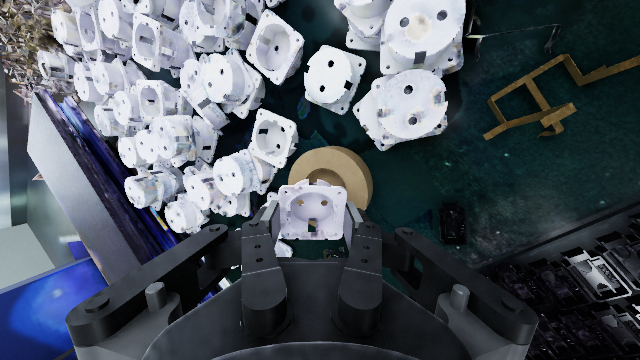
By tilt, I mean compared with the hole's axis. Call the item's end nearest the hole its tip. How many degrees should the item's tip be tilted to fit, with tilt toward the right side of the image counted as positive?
25°
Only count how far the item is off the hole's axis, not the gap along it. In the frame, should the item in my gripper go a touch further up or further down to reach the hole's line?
up
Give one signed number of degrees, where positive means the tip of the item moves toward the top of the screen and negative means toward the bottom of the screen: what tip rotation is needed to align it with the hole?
-10
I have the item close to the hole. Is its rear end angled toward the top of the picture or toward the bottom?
Bottom
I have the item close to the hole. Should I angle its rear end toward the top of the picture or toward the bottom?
Top
